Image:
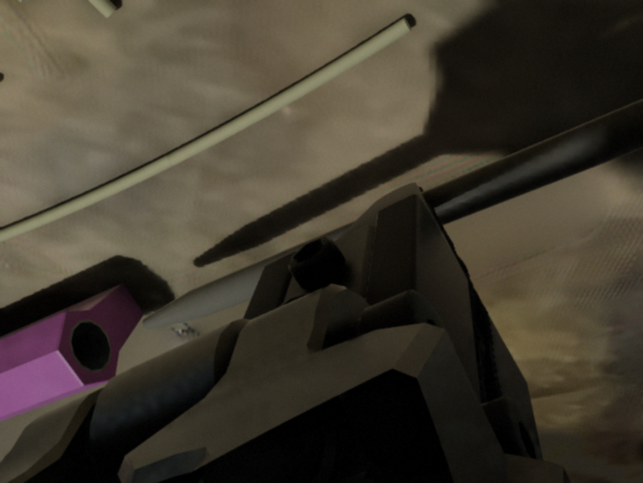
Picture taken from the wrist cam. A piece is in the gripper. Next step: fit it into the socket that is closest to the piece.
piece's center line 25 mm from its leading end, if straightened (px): [247, 283]
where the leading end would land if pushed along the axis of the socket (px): [101, 342]
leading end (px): [146, 323]

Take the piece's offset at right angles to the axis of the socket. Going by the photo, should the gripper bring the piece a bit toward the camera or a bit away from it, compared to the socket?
A bit toward the camera, 3 mm.

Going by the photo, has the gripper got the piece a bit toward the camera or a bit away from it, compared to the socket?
A bit away from the camera, 3 mm.
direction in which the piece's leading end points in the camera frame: [-0.80, 0.33, 0.49]

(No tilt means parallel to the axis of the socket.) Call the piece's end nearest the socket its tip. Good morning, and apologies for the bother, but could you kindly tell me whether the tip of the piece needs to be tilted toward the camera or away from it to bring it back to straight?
Toward

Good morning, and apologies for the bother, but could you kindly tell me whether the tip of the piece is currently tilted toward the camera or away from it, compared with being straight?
Away
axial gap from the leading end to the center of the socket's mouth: 13 mm
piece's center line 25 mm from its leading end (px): [237, 287]
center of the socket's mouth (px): [91, 345]
